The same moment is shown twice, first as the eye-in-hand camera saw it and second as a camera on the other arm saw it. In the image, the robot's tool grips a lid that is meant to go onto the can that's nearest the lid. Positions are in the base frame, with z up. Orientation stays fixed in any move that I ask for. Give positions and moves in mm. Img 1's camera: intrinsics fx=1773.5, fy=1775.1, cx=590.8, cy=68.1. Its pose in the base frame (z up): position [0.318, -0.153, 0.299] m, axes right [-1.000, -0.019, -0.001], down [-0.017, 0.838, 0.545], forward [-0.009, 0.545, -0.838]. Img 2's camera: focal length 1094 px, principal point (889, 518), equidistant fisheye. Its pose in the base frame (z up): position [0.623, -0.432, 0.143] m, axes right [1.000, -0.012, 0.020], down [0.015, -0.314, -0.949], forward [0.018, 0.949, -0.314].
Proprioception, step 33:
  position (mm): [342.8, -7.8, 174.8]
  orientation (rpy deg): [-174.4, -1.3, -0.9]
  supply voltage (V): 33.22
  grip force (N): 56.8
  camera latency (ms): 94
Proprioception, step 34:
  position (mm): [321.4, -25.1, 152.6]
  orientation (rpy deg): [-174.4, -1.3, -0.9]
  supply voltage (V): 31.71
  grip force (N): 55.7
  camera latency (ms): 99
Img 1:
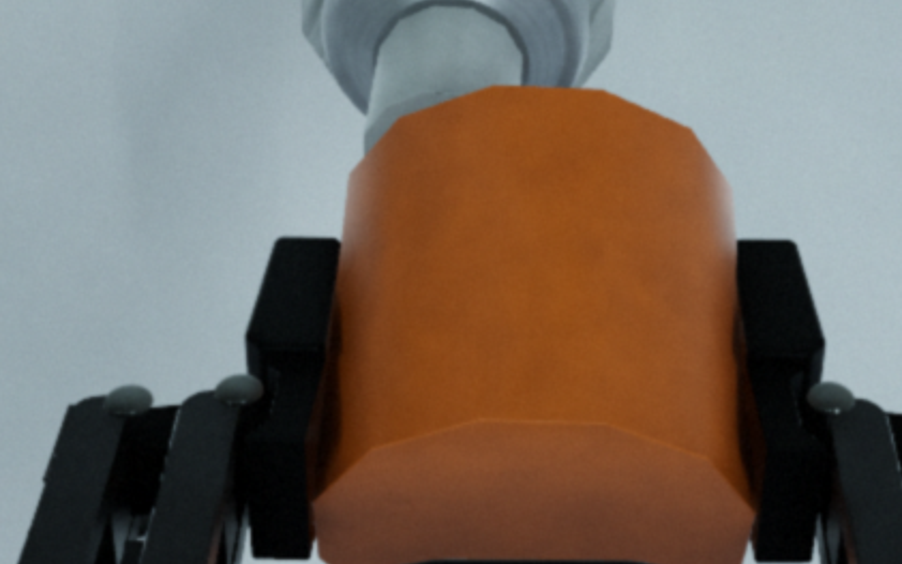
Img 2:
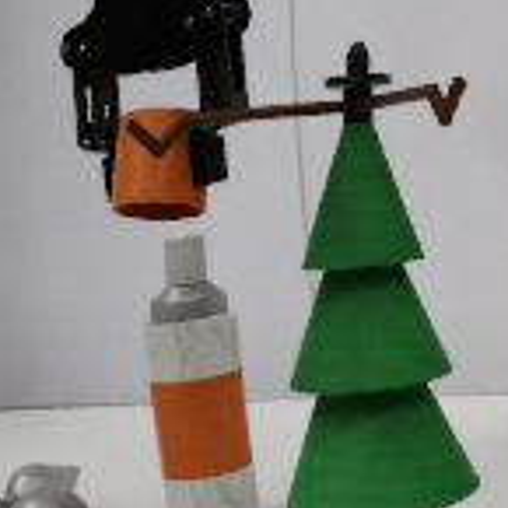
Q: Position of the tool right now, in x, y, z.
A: [321.4, -25.1, 152.6]
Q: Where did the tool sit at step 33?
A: [342.8, -7.8, 174.8]
